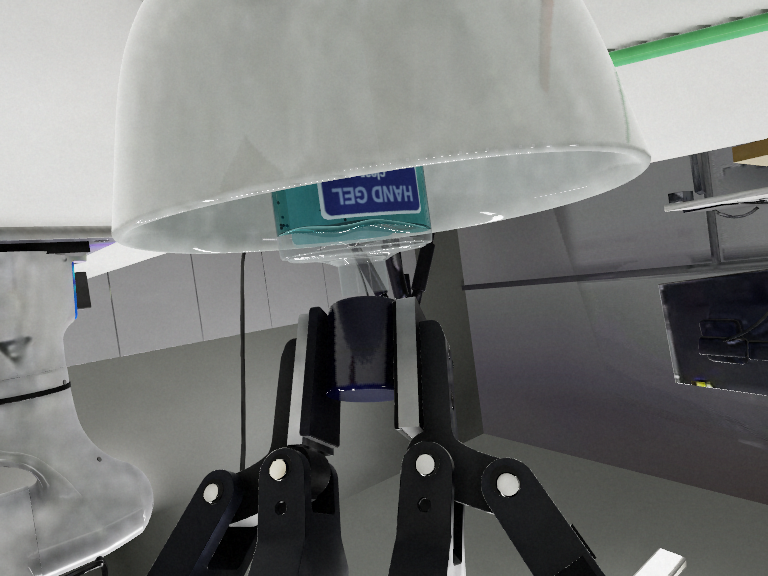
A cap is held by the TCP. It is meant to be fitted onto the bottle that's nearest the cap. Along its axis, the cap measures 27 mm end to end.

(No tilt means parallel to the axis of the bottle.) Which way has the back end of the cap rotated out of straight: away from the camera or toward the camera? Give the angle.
Toward the camera, 24°
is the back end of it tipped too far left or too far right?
left
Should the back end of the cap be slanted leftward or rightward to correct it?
It should be slanted rightward.
